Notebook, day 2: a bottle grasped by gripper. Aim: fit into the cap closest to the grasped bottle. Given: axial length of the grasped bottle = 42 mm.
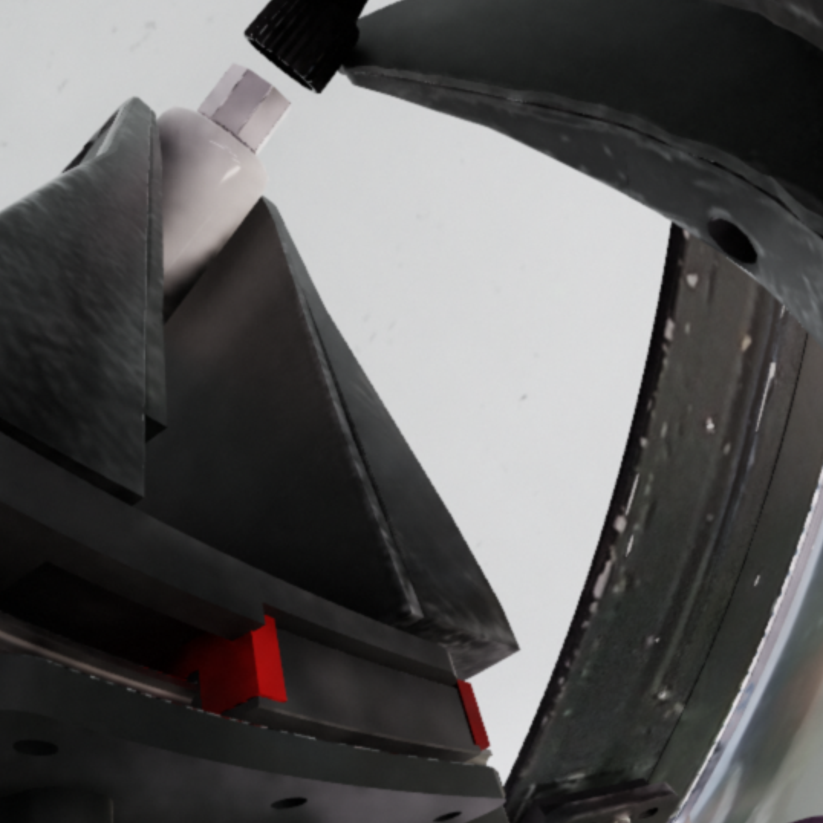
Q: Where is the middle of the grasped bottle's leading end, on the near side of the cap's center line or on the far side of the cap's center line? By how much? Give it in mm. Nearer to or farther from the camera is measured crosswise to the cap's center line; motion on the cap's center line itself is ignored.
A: Unclear from this view: probably between 13 mm to the near side and 2 mm to the near side. A closer look or another angle would help.

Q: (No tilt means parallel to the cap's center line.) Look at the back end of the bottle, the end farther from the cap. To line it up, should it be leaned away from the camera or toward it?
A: Away

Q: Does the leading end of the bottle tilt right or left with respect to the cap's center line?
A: left

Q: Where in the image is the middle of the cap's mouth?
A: [280, 64]

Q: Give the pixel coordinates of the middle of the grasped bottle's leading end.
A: [262, 86]

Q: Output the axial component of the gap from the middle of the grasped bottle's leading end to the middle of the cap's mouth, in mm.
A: 5 mm

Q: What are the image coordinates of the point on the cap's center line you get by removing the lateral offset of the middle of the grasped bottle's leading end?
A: [261, 87]

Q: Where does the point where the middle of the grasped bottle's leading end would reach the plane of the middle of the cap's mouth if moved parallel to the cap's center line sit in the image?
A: [281, 62]

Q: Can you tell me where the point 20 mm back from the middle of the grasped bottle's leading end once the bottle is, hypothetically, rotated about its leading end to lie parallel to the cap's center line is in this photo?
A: [182, 185]
